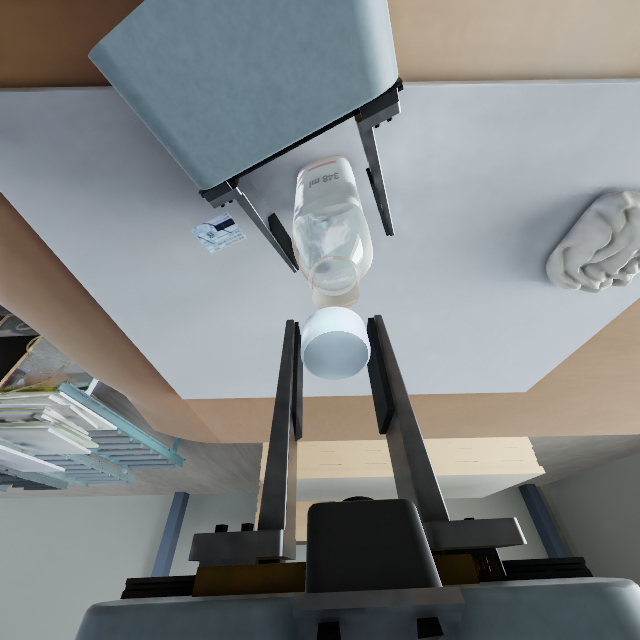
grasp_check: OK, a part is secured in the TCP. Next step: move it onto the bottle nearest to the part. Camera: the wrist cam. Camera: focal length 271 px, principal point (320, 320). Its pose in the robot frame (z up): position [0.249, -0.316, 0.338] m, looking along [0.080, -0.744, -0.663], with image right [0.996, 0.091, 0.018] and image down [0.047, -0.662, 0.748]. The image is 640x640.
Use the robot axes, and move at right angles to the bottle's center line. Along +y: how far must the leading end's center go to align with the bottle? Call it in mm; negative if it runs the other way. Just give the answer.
-5.3

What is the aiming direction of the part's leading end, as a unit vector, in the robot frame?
[0.02, -0.25, -0.97]

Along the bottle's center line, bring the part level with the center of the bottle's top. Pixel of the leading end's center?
(330, 291)

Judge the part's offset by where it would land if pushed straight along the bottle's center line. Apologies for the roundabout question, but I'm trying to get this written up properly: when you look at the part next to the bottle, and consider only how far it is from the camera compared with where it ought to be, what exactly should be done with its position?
Move it farther from the camera

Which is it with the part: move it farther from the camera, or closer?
Move it farther from the camera, 6.0 mm.

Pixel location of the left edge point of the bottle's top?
(312, 299)

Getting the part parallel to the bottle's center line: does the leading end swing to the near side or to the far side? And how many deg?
14° to the near side

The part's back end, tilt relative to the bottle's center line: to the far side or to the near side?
near side

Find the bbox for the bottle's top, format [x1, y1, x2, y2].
[312, 278, 359, 313]

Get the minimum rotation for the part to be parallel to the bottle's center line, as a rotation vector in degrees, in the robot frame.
[14, 1, 0]

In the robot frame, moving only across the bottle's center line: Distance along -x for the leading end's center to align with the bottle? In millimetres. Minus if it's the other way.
-4.3

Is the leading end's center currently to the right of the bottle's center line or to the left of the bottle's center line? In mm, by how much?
3.2 mm left

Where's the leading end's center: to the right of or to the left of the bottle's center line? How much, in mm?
3.2 mm left

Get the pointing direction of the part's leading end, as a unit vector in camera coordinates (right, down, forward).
[-0.02, -0.56, 0.83]

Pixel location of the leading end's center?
(333, 333)

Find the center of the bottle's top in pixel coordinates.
(336, 297)

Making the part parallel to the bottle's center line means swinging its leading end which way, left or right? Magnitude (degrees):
1° right

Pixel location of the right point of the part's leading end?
(365, 330)

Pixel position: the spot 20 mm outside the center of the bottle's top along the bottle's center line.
(337, 318)
